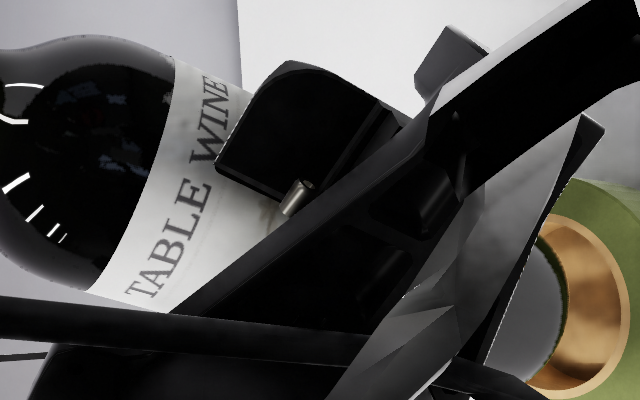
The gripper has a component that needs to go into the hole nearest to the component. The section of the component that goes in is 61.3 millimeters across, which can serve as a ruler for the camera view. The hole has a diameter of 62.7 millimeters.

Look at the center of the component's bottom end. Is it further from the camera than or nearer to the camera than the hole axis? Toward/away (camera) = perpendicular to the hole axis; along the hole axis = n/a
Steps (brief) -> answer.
Leading end at (502, 308), hole at (540, 304)
Gap along the axis ≈ 25.5 mm
Pushed straight in, it lands at (547, 305)
Its miss has a component of 6.5 px nearer to the camera
Scale that way ≈ 2.29 px/mm
Offset = 6.5 / 2.29 = 2.8 mm
Answer: nearer
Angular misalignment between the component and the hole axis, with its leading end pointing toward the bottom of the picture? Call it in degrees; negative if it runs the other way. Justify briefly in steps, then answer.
Leading end at (502, 308)
50 mm back along its center line: (392, 268)
If it were straight, that would be at (395, 316)
The difference has a component of 48.3 px toward the top of the picture
At about 3.28 px/mm, that's 48.3 / 3.28 = 14.7 mm
Its back end leans asin(14.7 / 50) = 17° that way, so its leading end points toward the bottom of the picture
Answer: 17
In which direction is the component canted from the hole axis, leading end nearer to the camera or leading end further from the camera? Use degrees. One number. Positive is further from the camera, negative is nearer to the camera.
-2
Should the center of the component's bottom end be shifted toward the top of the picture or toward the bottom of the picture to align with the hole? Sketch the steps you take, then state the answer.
Leading end at (502, 308), hole at (540, 304)
Gap along the axis ≈ 25.5 mm
Pushed straight in, it lands at (547, 305)
Its miss has a component of 2.1 px toward the bottom of the picture
Scale that way ≈ 2.72 px/mm
Offset = 2.1 / 2.72 = 0.8 mm
Answer: up
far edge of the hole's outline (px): (476, 308)
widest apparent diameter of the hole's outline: 171 px
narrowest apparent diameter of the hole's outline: 142 px
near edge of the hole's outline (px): (619, 298)
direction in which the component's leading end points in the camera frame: [0.83, 0.33, 0.45]
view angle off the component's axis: 44°
